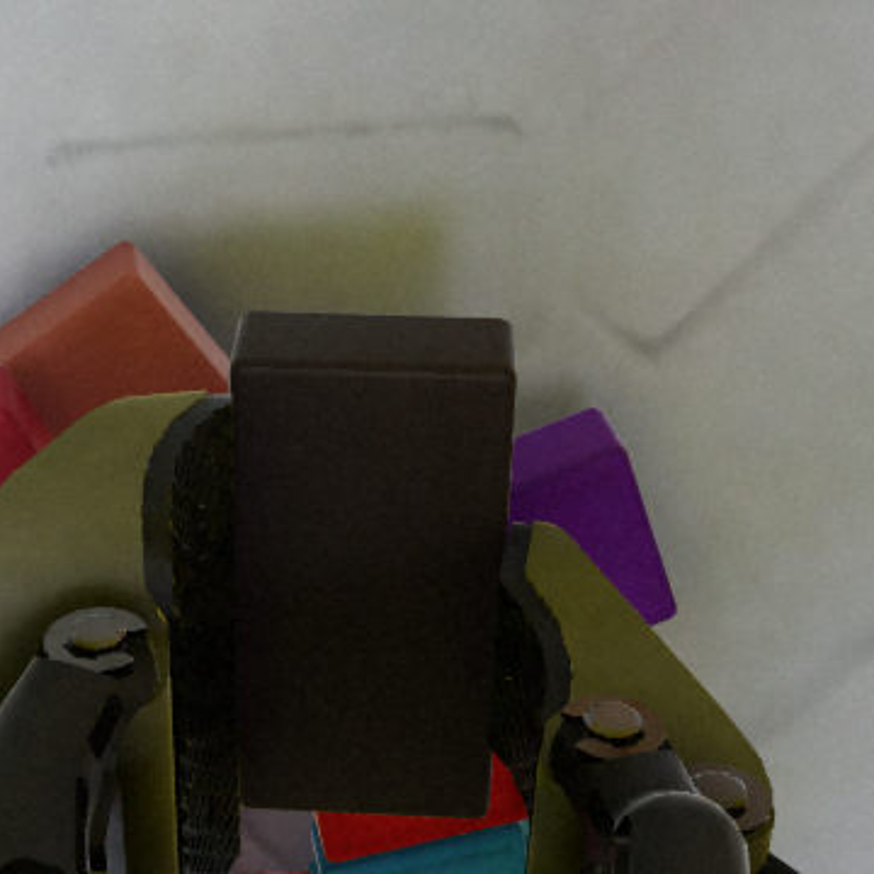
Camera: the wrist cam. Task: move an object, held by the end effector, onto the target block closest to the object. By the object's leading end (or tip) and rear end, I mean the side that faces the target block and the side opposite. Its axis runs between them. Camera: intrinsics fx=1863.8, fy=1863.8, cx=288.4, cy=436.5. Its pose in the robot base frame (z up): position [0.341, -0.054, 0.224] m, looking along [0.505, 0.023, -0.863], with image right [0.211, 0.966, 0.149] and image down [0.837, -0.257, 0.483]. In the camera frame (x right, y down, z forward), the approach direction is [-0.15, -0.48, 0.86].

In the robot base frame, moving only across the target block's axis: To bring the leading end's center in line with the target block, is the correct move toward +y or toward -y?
+y
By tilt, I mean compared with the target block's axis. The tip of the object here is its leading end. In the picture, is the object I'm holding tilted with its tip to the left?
No
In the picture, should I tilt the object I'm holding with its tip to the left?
Yes
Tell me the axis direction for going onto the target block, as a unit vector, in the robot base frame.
[0.00, 0.00, -1.00]
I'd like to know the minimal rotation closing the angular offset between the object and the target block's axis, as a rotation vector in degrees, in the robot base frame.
[-13, 2, 0]
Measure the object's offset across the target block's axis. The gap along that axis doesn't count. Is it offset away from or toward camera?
Toward
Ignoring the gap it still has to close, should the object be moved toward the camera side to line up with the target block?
No
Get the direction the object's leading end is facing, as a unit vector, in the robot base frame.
[0.04, 0.22, -0.98]
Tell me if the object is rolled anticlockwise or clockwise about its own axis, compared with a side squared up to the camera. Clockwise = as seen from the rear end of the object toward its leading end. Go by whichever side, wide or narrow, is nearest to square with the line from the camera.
Anticlockwise
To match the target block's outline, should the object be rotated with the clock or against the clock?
against
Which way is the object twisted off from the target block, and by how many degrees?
Clockwise, 9°
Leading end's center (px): (371, 544)
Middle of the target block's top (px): (406, 668)
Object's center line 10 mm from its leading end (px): (368, 593)
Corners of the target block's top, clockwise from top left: (249, 493), (496, 439), (542, 821), (326, 870)
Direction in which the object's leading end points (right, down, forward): [0.07, -0.50, 0.86]
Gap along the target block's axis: 7.6 mm
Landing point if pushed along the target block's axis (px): (359, 510)
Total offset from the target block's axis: 24.7 mm
